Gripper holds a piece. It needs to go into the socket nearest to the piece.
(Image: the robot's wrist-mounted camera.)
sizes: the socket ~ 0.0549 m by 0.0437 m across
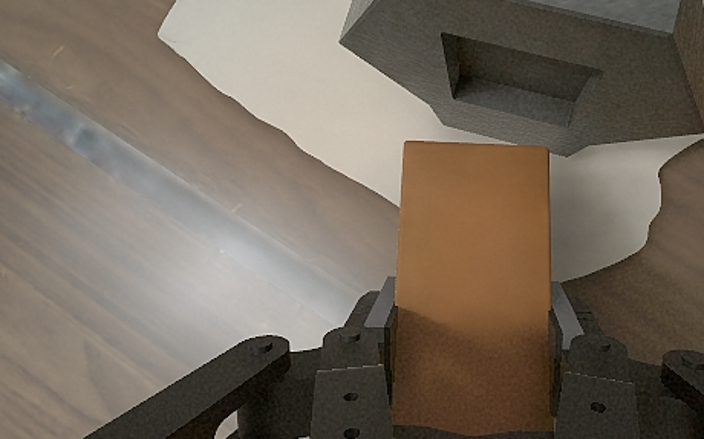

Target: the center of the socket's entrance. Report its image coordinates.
(514, 87)

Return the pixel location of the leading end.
(474, 167)

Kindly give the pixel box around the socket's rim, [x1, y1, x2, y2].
[440, 31, 605, 128]

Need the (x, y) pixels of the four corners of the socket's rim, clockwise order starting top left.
(440, 31), (605, 70), (568, 128), (452, 99)

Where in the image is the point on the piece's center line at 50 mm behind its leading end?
(467, 321)

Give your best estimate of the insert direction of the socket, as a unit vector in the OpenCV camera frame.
[0.27, -0.96, 0.11]

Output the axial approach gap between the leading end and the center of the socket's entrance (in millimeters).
25.2 mm

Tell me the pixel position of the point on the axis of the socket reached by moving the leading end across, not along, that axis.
(493, 164)

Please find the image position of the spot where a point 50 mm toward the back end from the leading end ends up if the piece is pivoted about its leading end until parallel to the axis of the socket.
(433, 313)

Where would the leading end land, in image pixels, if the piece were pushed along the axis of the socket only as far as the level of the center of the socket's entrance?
(494, 97)

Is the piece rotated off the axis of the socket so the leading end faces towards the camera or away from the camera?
Away

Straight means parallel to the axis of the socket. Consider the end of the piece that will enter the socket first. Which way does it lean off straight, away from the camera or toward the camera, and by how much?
Away from the camera, 7°

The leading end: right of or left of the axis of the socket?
Left

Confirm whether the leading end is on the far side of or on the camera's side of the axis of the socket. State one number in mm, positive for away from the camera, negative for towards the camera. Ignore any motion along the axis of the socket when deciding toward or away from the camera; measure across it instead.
+14.5

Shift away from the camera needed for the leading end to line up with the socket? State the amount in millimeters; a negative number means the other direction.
-14.5

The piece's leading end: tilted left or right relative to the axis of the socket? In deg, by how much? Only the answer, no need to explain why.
Left, 12°

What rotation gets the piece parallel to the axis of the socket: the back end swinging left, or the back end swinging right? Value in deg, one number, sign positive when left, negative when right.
+12
